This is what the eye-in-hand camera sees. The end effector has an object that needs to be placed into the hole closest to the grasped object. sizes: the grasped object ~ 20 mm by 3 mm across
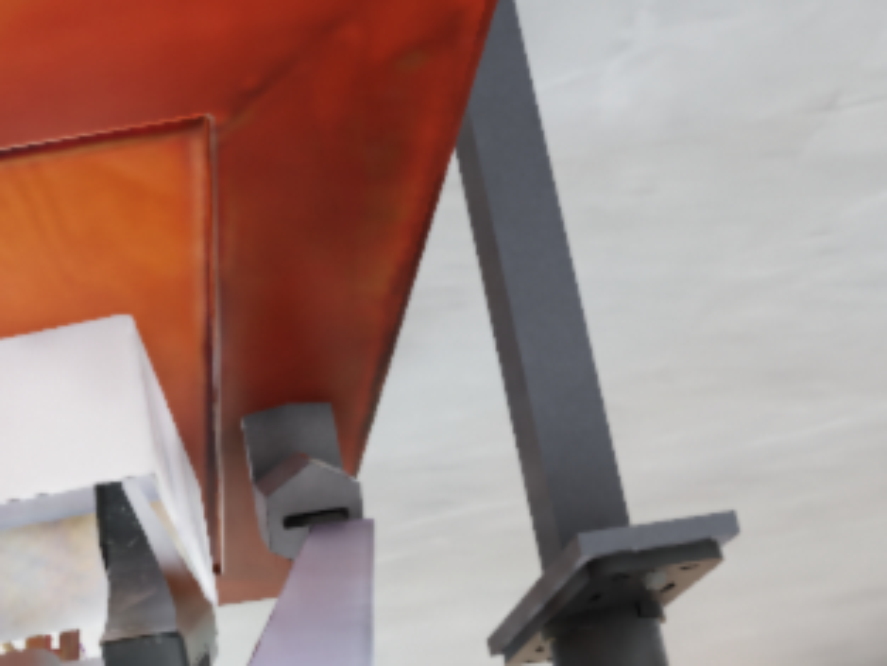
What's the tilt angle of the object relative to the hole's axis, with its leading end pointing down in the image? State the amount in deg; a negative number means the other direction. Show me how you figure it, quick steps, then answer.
Leading end at (342,526)
50 mm back along its center line: (338,545)
If it were straight, that would be at (375,556)
The difference has a component of 10.1 px up in the image
At about 3.62 px/mm, that's 10.1 / 3.62 = 2.8 mm
Its back end leans asin(2.8 / 50) = 3° that way, so its leading end points down in the image
Final answer: +3
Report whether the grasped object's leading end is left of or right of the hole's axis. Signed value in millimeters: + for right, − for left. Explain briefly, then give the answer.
Leading end at (342,526), hole at (315,518)
Gap along the axis ≈ 2.3 mm
Pushed straight in, it lands at (341,525)
Its miss has a component of 25.8 px right
Scale that way ≈ 3.15 px/mm
Offset = 25.8 / 3.15 = 8.2 mm
Final answer: +8.2
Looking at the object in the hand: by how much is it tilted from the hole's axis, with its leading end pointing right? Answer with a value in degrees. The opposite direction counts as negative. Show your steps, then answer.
Leading end at (342,526)
50 mm back along its center line: (338,545)
If it were straight, that would be at (375,556)
The difference has a component of 36.7 px left
At about 3.6 px/mm, that's 36.7 / 3.6 = 10.2 mm
Its back end leans asin(10.2 / 50) = 12° that way, so its leading end points right
Final answer: +12
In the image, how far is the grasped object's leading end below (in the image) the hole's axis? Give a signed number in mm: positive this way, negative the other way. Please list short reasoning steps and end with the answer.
Leading end at (342,526), hole at (315,518)
Gap along the axis ≈ 2.3 mm
Pushed straight in, it lands at (341,525)
Its miss has a component of 7.1 px down in the image
Scale that way ≈ 3.18 px/mm
Offset = 7.1 / 3.18 = 2.2 mm
Final answer: +2.2
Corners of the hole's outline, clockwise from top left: (281,516), (348,506), (349,519), (283,529)
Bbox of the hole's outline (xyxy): [281, 506, 349, 529]
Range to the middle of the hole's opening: 39.1 cm
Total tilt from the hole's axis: 12°
